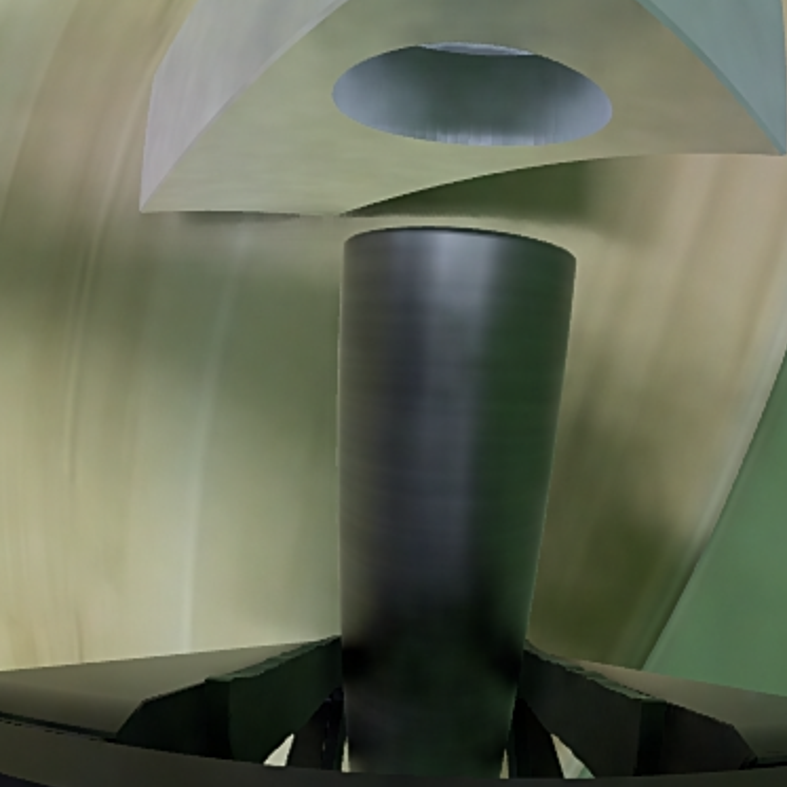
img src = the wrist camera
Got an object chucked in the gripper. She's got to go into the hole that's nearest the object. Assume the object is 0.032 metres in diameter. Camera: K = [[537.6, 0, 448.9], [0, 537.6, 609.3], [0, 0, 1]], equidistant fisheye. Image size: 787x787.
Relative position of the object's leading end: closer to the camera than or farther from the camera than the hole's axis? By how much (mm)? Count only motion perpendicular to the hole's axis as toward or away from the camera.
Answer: 11.3 mm farther

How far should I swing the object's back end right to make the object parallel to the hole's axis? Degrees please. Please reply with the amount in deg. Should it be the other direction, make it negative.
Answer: 0

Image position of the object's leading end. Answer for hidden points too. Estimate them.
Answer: (460, 246)

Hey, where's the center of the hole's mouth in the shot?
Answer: (472, 104)

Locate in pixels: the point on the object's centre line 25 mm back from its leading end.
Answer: (447, 415)

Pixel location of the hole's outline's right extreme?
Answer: (607, 123)

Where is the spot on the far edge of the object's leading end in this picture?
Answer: (459, 260)

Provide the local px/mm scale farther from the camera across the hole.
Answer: 3.0

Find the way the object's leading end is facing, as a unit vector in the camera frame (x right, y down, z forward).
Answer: [0.07, -0.86, -0.50]

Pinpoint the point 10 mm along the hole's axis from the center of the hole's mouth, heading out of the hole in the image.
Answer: (466, 174)

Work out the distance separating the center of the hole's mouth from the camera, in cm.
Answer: 7.4 cm

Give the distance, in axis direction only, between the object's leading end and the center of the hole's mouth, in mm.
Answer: 17.8

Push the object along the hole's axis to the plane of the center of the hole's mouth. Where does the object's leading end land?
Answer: (468, 133)
